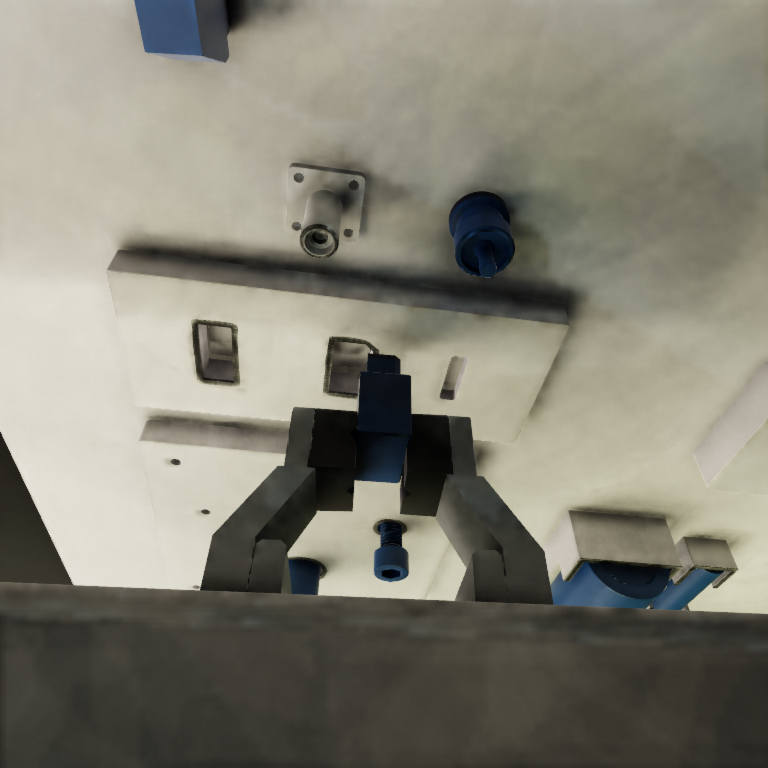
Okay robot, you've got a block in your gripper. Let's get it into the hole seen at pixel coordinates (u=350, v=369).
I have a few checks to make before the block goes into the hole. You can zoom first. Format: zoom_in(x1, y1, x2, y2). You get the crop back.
zoom_in(210, 190, 500, 480)
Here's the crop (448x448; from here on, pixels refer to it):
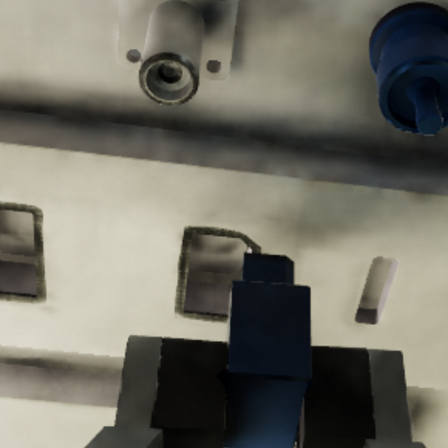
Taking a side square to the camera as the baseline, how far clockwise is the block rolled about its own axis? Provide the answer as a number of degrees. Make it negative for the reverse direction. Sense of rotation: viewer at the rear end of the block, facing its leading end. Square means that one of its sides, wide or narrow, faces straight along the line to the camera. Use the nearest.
5
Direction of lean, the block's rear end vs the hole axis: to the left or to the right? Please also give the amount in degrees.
0 degrees
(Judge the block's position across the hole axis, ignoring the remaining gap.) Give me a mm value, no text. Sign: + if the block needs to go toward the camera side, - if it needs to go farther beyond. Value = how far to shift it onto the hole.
-10.6
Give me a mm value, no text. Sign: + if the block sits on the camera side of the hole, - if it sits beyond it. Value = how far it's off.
10.6
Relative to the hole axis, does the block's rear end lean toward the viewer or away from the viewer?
away
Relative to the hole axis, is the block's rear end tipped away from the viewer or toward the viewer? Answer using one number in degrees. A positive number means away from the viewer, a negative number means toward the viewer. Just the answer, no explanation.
6
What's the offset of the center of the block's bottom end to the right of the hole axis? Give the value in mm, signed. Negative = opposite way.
8.1
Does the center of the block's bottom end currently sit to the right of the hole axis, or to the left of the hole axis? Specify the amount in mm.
right, 8.1 mm
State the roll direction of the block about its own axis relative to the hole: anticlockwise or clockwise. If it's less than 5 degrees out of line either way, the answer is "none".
none
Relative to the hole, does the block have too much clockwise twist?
No.
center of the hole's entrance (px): [217, 277]
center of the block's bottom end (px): [264, 286]
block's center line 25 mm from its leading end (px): [261, 419]
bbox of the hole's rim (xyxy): [183, 233, 251, 316]
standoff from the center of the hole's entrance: 12.3 mm
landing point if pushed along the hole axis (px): [265, 236]
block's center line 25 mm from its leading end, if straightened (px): [262, 408]
